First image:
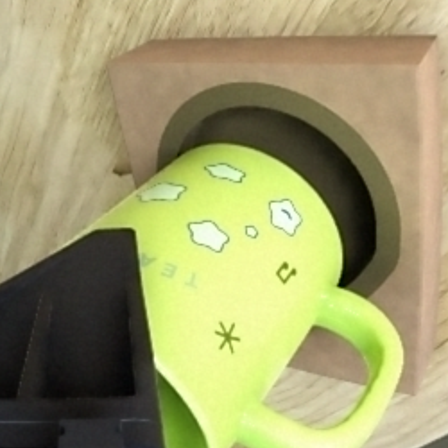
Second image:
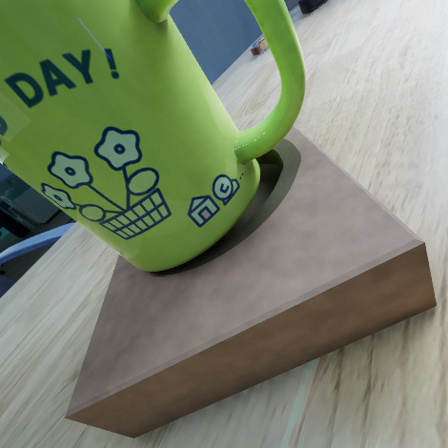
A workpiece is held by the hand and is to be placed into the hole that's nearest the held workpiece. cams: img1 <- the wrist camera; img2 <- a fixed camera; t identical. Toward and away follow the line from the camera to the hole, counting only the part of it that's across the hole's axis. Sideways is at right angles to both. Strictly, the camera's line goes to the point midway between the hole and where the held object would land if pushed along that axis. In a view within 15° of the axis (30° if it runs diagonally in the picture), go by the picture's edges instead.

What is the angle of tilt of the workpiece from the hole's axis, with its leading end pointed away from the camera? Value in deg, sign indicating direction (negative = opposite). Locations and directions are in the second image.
0
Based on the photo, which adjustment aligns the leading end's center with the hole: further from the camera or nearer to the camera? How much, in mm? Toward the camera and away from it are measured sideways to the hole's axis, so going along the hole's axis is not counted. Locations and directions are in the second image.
further, 7.2 mm
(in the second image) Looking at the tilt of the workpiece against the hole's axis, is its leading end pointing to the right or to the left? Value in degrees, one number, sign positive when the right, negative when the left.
1
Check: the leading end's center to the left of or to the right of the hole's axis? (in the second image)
left
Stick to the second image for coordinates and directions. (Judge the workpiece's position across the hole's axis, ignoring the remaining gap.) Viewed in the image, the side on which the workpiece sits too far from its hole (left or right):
Left
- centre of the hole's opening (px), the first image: (269, 210)
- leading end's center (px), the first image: (248, 233)
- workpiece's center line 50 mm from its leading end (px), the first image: (178, 309)
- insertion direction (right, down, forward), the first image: [0.55, -0.35, 0.76]
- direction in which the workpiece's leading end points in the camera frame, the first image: [0.55, -0.36, 0.75]
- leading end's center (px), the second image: (194, 208)
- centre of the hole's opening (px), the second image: (211, 195)
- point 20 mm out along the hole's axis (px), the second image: (190, 167)
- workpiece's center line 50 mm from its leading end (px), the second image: (124, 129)
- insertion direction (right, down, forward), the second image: [0.49, 0.66, 0.57]
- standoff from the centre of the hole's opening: 3.1 mm
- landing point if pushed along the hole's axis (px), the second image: (198, 212)
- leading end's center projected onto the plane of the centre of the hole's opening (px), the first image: (252, 229)
